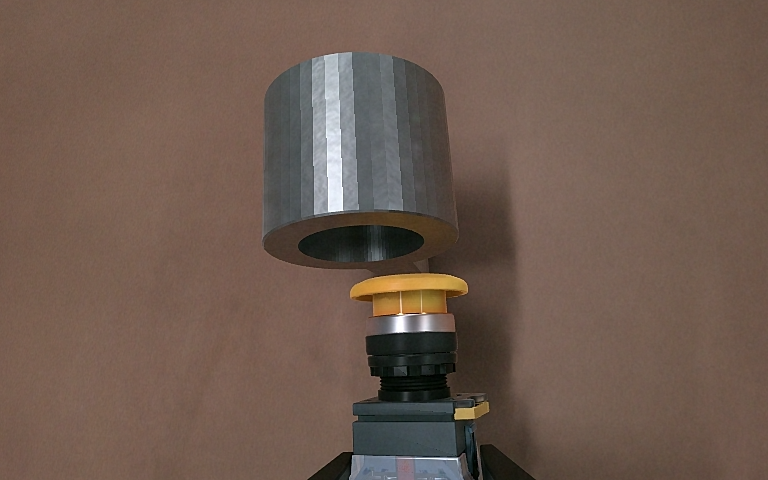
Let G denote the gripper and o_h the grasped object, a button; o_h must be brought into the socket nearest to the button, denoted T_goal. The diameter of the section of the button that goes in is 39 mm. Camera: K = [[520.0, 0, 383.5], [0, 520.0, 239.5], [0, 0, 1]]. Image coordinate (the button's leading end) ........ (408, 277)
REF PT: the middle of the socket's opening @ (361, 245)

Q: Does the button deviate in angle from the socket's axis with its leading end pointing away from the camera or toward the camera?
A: toward
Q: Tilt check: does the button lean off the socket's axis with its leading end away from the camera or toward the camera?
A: toward
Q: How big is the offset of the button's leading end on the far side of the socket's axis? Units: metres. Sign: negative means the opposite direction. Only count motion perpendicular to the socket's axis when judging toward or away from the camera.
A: 0.004
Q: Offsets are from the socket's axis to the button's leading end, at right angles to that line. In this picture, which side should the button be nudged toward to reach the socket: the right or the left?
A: It should be nudged toward the left.
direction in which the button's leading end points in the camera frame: [-0.05, -0.98, 0.21]
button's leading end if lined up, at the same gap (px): (362, 277)
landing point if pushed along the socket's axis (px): (405, 246)
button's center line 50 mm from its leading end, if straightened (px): (419, 436)
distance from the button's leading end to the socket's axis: 0.016 m
